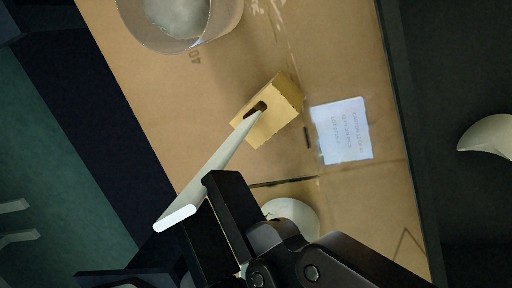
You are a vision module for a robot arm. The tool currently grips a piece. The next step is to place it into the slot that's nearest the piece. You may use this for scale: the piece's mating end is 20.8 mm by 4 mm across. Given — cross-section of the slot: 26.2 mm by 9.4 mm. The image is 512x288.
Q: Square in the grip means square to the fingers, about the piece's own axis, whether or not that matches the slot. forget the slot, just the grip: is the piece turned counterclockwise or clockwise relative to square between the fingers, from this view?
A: clockwise
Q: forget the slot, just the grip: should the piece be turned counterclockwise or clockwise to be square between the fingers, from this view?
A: counterclockwise
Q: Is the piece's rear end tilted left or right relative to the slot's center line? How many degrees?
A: 4° right
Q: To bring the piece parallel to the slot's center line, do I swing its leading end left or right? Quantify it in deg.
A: 4° right
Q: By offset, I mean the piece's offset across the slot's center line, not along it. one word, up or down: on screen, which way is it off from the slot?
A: down
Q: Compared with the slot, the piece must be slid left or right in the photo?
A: Right
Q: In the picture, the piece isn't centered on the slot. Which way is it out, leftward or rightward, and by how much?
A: Leftward, 1.9 mm
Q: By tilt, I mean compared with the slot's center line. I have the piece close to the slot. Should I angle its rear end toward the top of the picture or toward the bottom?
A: Bottom
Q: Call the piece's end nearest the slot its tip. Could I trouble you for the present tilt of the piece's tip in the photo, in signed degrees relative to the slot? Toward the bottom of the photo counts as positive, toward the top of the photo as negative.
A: +7°
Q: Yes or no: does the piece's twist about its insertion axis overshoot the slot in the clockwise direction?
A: Yes
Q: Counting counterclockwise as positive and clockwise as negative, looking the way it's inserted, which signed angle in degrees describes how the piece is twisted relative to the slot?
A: -11°
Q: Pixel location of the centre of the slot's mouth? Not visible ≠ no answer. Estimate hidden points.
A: x=254, y=112
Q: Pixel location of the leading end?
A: x=251, y=117
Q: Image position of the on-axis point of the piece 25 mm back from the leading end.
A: x=245, y=125
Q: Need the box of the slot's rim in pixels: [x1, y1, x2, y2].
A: [243, 100, 267, 123]
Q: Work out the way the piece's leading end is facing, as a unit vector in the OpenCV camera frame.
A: [0.17, -0.33, 0.93]
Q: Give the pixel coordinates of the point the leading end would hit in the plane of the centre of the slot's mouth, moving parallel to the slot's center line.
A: x=252, y=115
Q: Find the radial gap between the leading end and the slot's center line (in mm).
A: 4.0
